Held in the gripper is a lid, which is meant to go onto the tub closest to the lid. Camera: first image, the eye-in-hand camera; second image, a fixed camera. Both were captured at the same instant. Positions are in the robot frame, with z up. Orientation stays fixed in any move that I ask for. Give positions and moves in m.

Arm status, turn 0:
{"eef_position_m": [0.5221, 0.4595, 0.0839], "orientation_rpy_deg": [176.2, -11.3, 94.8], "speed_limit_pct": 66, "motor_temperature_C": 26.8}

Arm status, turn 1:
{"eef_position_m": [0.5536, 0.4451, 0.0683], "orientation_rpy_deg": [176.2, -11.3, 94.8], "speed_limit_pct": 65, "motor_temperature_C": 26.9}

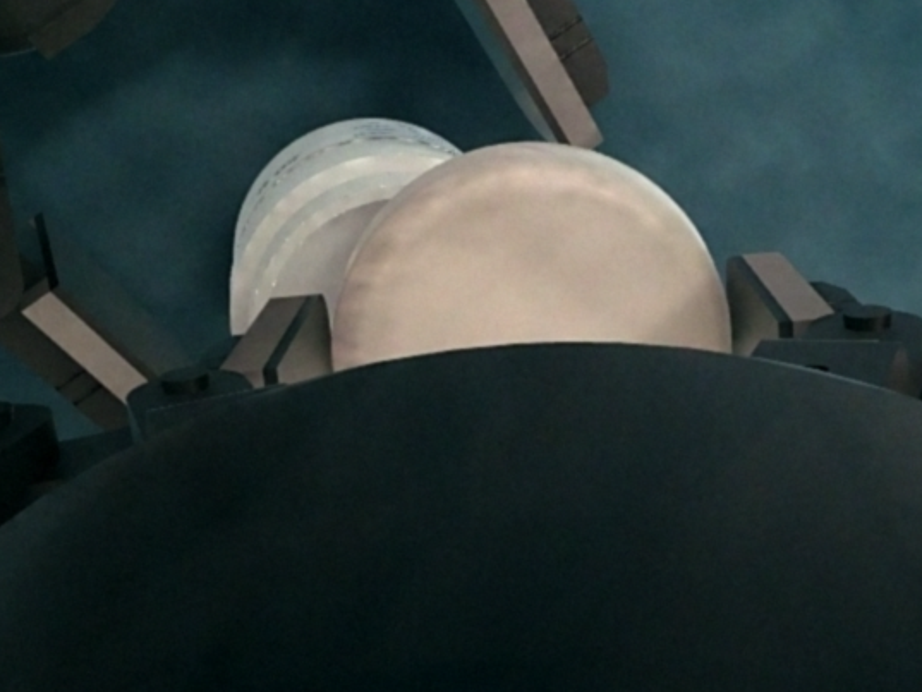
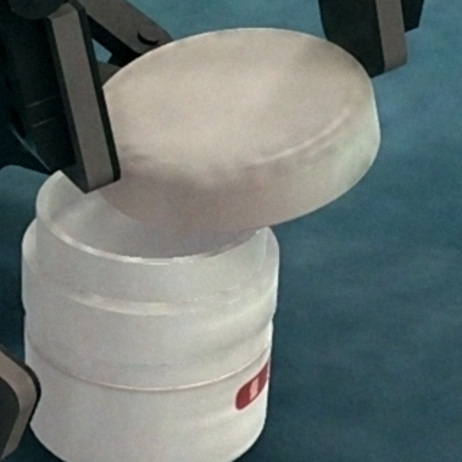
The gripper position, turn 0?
[0.5221, 0.4595, 0.0839]
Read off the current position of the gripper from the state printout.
[0.5536, 0.4451, 0.0683]
